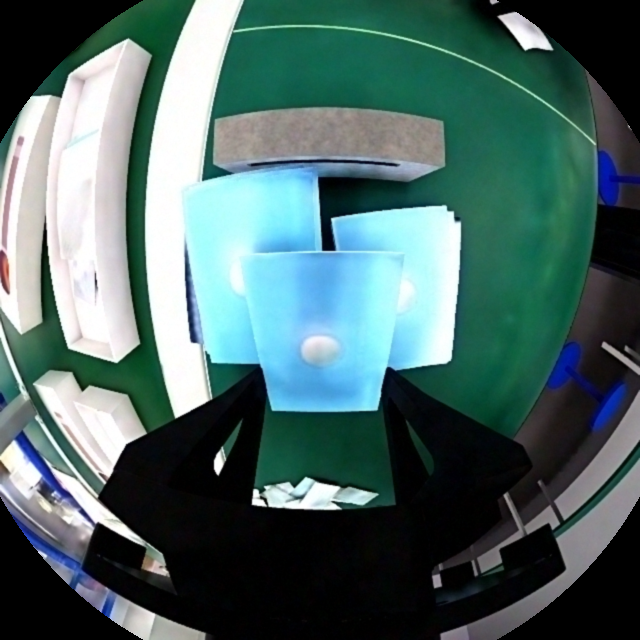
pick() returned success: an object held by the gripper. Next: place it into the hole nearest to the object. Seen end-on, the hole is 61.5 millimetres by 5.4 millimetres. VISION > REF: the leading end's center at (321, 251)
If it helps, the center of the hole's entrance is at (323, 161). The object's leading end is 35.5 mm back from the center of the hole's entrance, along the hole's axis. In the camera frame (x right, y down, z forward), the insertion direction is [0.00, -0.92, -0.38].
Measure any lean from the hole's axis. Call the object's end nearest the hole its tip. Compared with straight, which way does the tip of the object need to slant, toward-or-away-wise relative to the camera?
Away from the camera
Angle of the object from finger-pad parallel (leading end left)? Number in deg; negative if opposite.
1
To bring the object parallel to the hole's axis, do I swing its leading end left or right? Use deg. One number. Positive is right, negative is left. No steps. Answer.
1
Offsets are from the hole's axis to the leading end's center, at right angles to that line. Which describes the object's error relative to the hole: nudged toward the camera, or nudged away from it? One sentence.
It's nudged toward the camera.
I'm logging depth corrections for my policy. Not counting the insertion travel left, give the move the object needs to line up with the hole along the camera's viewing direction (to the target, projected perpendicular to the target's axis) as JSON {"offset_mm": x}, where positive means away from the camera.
{"offset_mm": 18.1}
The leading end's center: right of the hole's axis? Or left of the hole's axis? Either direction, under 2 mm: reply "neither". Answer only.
neither
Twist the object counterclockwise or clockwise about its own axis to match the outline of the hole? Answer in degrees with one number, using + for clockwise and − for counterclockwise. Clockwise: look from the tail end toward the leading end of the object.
0
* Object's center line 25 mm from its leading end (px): (322, 314)
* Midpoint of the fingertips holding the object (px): (323, 378)
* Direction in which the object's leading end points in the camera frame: [-0.02, -0.84, -0.55]
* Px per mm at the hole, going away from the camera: 0.6
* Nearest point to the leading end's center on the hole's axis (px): (323, 246)
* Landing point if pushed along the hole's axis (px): (321, 148)
